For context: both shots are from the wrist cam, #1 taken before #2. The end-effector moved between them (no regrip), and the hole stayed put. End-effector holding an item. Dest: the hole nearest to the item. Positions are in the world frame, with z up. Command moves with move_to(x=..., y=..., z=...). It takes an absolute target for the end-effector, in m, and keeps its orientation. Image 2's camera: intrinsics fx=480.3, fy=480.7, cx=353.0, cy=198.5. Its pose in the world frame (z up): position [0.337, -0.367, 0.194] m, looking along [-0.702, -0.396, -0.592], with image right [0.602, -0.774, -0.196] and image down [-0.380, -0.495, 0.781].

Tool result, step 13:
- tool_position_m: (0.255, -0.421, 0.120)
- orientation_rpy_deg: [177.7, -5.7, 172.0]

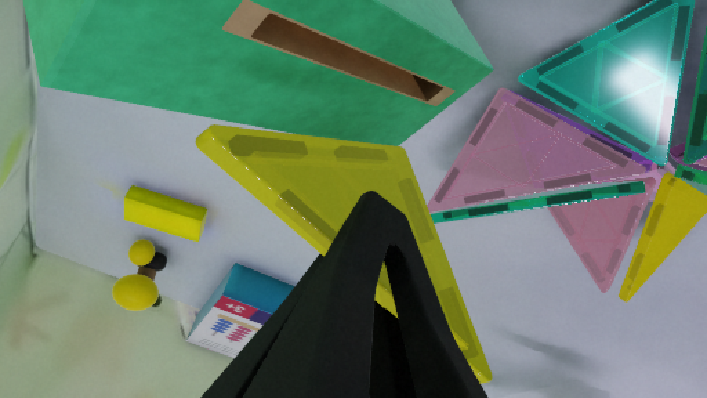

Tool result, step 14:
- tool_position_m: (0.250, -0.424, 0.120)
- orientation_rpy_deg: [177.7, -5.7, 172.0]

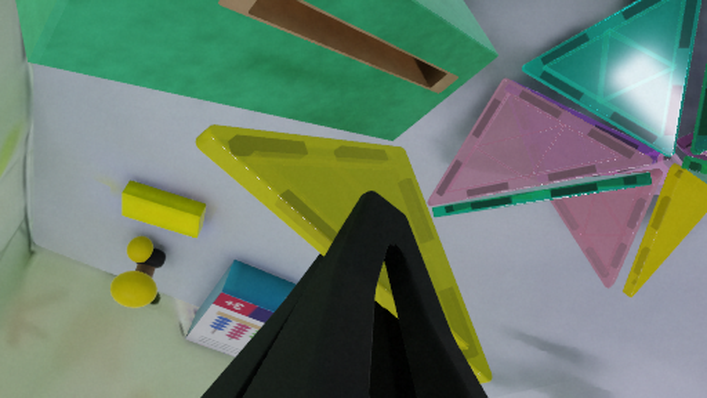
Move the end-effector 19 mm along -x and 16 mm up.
move_to(x=0.231, y=-0.424, z=0.136)
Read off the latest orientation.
[177.7, -5.7, 172.0]
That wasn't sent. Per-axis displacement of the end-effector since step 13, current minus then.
(-0.005, -0.003, 0.000)
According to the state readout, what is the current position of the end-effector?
(0.250, -0.424, 0.120)
